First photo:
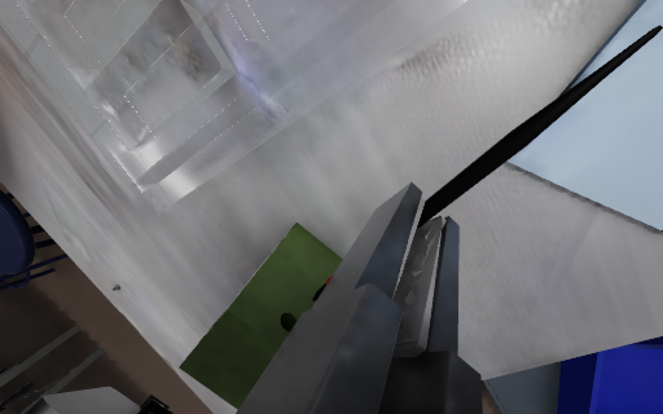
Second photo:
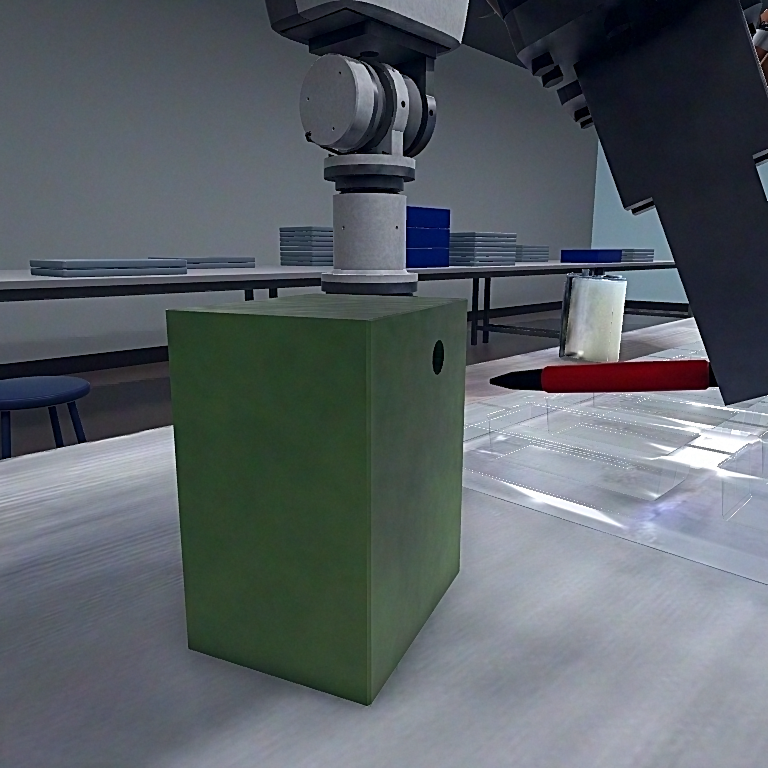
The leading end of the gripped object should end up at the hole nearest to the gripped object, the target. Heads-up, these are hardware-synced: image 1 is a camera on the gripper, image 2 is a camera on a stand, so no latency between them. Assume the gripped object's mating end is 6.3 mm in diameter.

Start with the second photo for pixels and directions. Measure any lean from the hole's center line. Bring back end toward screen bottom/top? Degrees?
Toward screen bottom, 6°
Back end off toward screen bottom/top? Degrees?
Toward screen top, 6°
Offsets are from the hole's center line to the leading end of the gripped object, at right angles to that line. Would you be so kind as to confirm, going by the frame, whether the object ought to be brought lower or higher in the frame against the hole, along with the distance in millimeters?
Higher, 5 mm
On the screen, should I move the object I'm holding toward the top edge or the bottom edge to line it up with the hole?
top
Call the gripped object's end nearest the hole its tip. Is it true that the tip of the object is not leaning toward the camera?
Yes
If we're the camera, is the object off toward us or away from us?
toward us
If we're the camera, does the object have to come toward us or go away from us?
away from us
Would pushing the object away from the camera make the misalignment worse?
No
